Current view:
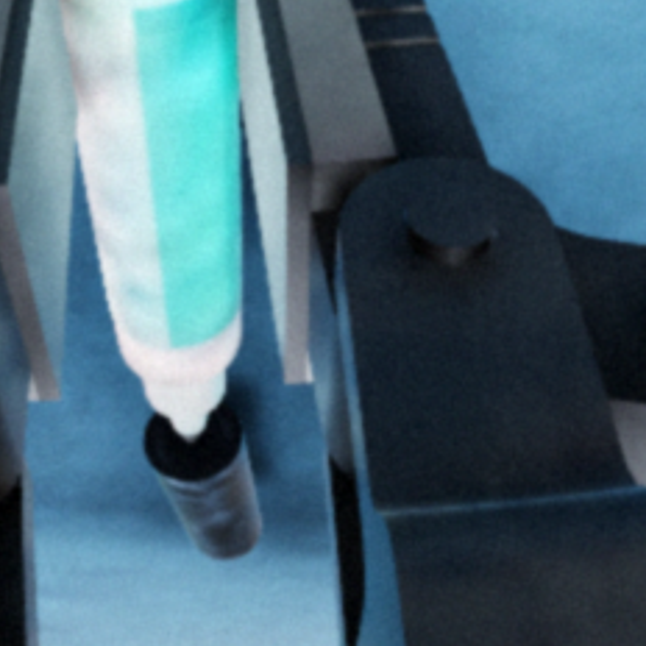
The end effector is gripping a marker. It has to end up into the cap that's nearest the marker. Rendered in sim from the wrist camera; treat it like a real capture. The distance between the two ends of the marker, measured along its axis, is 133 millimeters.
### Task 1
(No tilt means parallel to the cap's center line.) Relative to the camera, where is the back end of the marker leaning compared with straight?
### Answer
Toward the camera

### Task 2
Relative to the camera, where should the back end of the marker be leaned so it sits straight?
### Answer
Away from the camera

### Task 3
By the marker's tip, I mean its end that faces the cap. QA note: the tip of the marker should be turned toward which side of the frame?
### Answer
Right

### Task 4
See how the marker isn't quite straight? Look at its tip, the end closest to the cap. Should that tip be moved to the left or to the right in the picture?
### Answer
Right

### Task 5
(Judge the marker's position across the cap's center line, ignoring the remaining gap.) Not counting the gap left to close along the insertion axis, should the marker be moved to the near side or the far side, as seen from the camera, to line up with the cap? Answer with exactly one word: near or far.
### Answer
far

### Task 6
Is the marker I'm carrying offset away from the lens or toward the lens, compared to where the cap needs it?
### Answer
It's offset toward the lens.

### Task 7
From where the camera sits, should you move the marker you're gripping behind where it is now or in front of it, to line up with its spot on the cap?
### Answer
Behind
